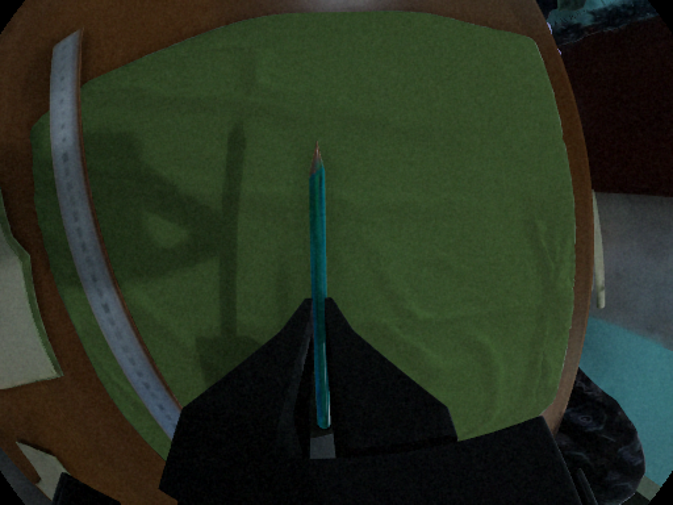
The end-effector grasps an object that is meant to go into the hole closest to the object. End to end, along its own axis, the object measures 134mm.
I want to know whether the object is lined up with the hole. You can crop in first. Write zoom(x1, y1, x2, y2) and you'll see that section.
zoom(270, 330, 410, 470)
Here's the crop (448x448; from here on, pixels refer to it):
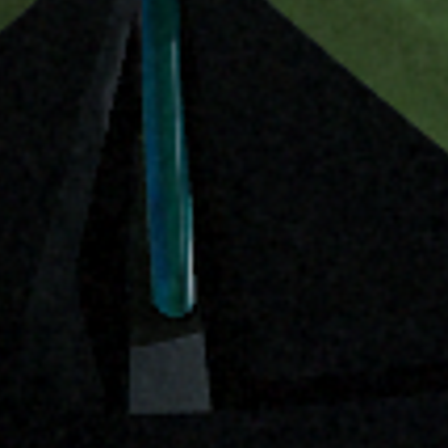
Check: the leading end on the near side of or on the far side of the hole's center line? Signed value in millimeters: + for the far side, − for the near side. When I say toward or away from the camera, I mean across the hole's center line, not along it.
-3
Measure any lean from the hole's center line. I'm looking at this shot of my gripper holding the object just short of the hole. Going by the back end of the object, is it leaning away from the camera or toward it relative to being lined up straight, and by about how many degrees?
Away from the camera, 5°
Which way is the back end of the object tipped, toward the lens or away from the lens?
Away from the lens
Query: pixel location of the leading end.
(173, 304)
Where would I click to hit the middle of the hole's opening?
(175, 304)
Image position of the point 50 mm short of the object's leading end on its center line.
(161, 20)
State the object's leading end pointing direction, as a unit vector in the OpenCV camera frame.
[0.02, 1.00, 0.08]
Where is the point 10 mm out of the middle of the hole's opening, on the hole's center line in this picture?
(172, 261)
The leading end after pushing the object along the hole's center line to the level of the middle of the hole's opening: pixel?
(174, 315)
